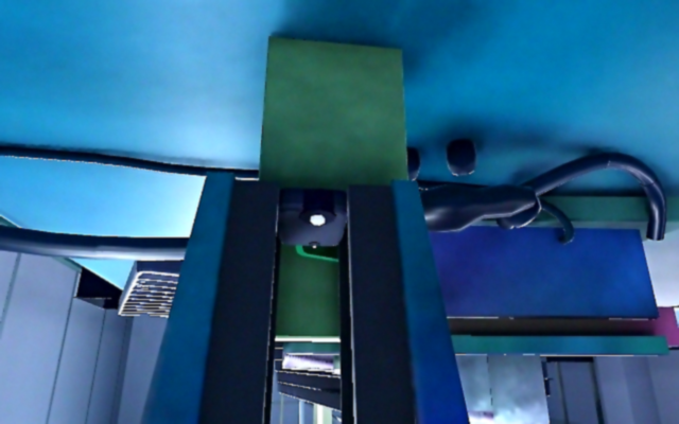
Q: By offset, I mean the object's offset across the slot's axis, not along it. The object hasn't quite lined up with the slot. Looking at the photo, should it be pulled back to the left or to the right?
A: It should be pulled back to the right.
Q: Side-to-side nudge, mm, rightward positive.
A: 5.8 mm
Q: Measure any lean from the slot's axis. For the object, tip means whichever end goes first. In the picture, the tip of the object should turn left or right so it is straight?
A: left
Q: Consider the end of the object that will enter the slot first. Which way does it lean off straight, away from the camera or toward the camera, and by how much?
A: Toward the camera, 6°
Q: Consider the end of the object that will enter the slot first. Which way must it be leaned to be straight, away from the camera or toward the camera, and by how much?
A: Away from the camera, 6°
